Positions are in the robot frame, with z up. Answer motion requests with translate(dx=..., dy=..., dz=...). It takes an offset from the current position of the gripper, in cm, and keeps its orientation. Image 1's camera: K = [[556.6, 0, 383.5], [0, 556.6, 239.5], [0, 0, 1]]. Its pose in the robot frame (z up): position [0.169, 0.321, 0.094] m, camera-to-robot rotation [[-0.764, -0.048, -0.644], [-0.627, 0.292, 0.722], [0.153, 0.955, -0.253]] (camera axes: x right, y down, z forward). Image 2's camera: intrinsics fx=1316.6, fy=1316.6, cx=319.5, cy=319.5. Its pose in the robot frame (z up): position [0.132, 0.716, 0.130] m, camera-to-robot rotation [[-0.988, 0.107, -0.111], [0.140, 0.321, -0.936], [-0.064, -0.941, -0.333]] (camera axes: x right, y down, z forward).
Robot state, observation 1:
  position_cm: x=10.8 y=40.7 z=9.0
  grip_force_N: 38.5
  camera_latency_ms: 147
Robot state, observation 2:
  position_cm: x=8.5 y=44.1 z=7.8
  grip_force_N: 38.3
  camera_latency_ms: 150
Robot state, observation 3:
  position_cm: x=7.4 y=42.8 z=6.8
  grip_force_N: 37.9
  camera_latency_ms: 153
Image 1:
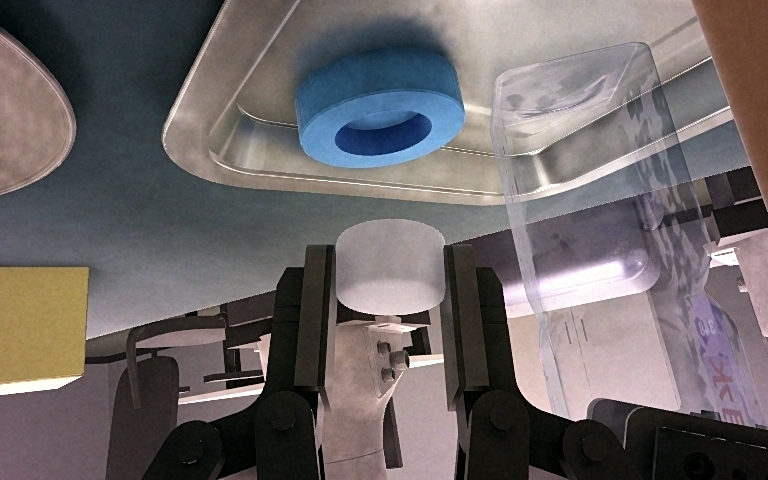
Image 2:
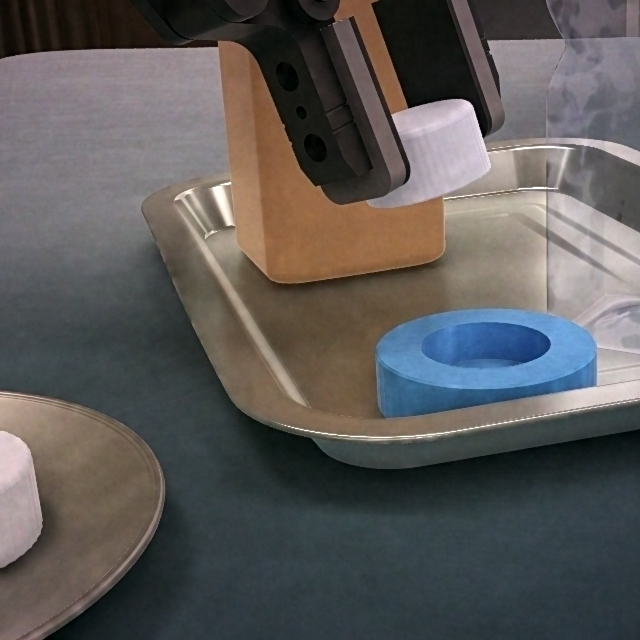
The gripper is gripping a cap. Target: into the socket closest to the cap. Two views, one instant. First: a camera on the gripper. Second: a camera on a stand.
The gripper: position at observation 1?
x=10.8 y=40.7 z=9.0
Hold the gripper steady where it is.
translate(dx=0.0, dy=0.0, dz=0.0)
